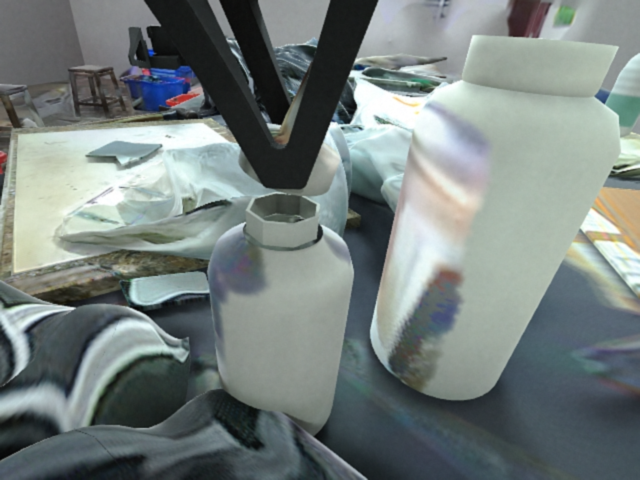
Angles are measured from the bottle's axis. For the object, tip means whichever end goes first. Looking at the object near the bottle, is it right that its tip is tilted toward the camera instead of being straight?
No
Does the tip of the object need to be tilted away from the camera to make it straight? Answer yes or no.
no
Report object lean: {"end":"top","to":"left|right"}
{"end":"top","to":"right"}
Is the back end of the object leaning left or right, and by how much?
Right, 14°
